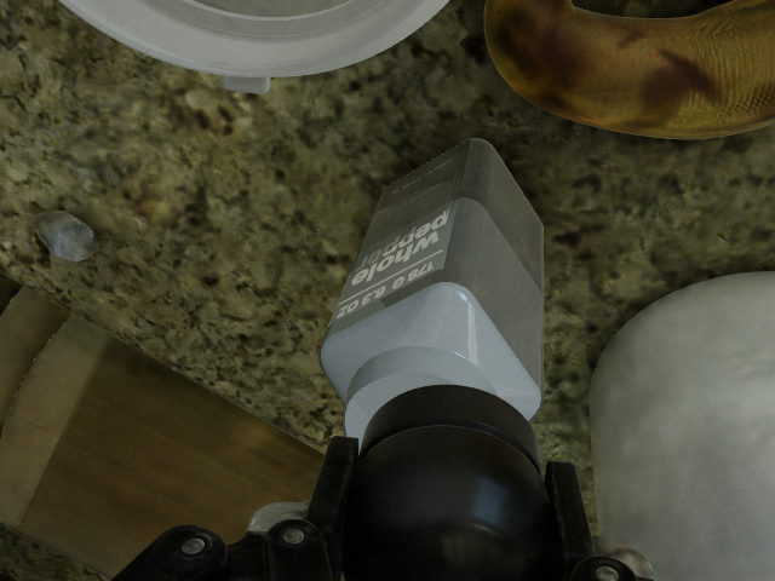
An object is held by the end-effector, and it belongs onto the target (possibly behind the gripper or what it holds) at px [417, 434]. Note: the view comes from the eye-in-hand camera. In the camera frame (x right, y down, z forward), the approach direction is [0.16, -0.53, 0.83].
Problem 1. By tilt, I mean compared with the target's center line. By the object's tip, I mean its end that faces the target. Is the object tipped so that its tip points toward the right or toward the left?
Its tip points toward the left.
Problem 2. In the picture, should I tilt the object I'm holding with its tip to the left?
No
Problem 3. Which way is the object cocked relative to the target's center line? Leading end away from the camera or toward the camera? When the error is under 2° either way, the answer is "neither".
neither
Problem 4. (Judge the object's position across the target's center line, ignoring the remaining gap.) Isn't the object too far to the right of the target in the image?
Yes
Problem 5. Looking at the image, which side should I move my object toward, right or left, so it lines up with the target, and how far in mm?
Left, 9.4 mm
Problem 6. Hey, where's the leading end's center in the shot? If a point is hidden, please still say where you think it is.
(449, 452)
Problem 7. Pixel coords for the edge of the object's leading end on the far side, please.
(438, 514)
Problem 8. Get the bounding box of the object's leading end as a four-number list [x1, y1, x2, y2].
[362, 382, 539, 515]
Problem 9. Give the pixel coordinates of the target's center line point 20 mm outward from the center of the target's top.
(406, 489)
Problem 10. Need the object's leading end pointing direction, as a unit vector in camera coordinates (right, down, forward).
[0.10, -0.53, 0.84]
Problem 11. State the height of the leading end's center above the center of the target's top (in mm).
4.4
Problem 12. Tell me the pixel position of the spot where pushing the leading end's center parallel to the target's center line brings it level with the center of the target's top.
(451, 441)
